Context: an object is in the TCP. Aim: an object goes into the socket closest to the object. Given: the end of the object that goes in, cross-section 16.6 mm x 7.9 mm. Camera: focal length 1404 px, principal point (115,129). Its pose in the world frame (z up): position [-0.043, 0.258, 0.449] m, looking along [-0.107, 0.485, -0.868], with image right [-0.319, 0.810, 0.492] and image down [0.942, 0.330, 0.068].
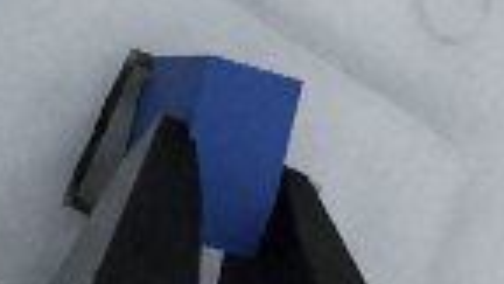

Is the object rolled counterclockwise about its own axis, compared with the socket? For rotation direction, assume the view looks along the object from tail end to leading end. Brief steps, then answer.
Across its leading end, its midline runs from (140,209) to (170,85)
Matched to the socket, that would run from (128,204) to (182,90)
So it's rolled about 12° counterclockwise
Answer: yes

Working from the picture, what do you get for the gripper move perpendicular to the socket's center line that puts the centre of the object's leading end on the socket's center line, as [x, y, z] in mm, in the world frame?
[0.3, -0.1, 0.0]

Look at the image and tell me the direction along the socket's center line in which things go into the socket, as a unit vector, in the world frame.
[0.00, 0.00, -1.00]

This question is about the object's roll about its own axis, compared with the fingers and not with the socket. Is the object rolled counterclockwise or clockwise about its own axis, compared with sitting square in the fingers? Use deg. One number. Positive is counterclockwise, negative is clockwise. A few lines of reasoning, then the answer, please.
Across its leading end, its midline runs from (140,209) to (170,85)
Square in the fingers, that would run from (132,206) to (179,88)
So it's rolled about 9° counterclockwise
Answer: 9

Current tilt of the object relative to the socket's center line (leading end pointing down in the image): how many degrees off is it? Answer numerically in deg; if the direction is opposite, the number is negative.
0

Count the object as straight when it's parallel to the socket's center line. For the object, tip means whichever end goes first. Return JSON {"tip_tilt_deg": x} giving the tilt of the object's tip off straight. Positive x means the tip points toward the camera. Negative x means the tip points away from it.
{"tip_tilt_deg": -11}

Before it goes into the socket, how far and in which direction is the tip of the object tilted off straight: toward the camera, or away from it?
11° away from the camera

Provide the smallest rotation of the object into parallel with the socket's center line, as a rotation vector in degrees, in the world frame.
[-11, -2, 0]
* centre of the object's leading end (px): (155,147)
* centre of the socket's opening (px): (140,147)
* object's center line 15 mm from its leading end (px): (198,153)
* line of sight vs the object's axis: 20°
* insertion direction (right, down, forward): [-0.49, -0.07, 0.87]
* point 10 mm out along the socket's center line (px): (180,153)
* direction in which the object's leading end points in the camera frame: [-0.32, -0.03, 0.95]
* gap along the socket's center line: 3.6 mm
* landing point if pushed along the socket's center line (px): (141,145)
